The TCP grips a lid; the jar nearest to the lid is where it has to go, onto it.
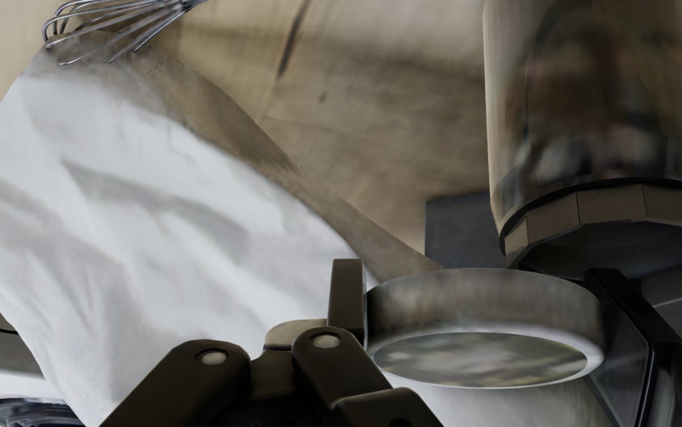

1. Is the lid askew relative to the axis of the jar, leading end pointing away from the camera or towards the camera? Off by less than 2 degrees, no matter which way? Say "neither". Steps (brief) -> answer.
Leading end at (475, 311)
10 mm back along its center line: (476, 354)
If it were straight, that would be at (476, 353)
The difference has a component of 1.0 px away from the camera
At about 1.6 px/mm, that's 1.0 / 1.6 = 0.6 mm
Its tail end leans asin(0.6 / 10) = 3° that way, so its leading end points towards the camera
Answer: Towards
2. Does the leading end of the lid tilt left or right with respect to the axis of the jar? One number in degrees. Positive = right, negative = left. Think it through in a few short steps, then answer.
Leading end at (475, 311)
10 mm back along its center line: (476, 354)
If it were straight, that would be at (476, 353)
The difference has a component of 0.5 px left
At about 4.56 px/mm, that's 0.5 / 4.56 = 0.1 mm
Its tail end leans asin(0.1 / 10) = 1° that way, so its leading end points right
Answer: 1
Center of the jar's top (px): (616, 271)
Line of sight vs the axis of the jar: 65 degrees
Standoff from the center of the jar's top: 9.3 mm
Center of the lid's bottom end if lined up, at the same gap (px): (622, 310)
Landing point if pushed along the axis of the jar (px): (474, 274)
